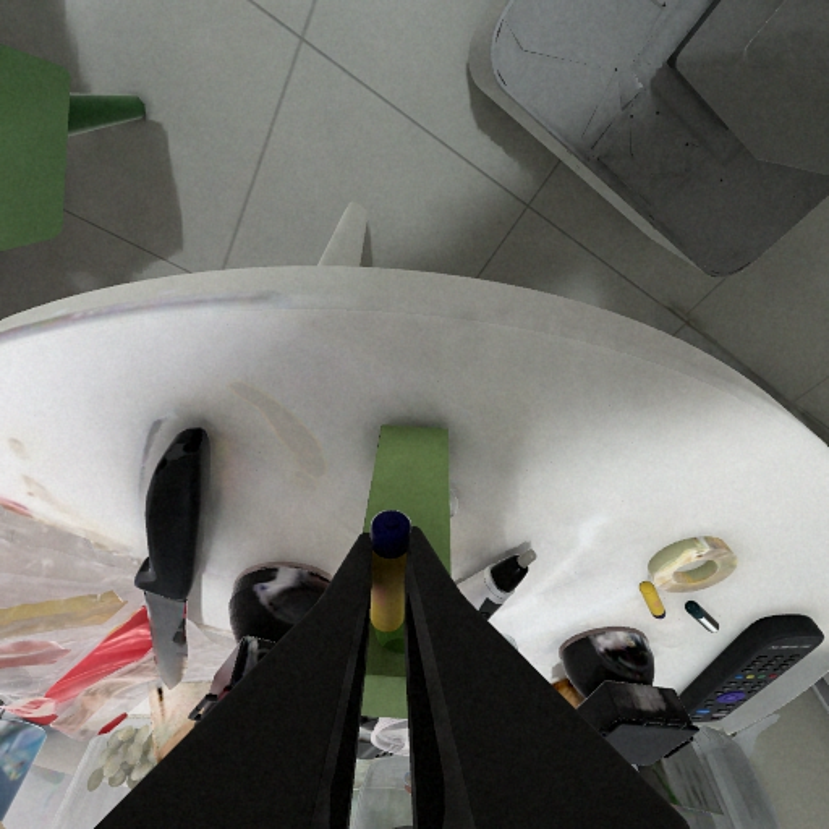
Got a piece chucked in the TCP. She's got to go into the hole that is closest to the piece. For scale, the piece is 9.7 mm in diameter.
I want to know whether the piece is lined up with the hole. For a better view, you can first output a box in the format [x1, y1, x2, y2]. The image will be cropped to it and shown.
[280, 540, 450, 710]
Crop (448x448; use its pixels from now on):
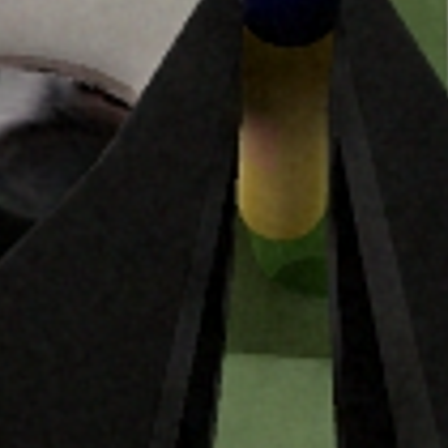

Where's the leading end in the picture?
(282, 199)

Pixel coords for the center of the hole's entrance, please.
(318, 225)

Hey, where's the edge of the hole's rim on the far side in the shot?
(319, 158)

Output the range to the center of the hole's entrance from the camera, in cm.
14.2 cm

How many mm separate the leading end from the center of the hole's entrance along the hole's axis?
4.1 mm

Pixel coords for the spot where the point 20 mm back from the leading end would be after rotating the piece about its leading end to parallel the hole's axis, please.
(282, 100)

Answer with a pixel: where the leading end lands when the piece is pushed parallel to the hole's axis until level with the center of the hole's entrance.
(282, 217)

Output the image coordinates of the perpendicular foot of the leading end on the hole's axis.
(319, 207)

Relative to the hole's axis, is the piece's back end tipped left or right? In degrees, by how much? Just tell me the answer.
right, 1.3°

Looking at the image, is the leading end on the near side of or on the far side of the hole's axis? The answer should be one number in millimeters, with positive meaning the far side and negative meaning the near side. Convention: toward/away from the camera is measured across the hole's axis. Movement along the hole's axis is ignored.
0.8

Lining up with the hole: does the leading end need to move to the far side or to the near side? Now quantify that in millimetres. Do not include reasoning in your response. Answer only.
near side, 0.8 mm

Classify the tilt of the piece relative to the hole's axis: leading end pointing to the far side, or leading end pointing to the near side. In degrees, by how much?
near side, 2.7°

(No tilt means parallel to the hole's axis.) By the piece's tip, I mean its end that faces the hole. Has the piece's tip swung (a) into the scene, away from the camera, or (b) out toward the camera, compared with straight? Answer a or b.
b

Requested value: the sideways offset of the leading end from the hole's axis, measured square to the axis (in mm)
4.2 mm
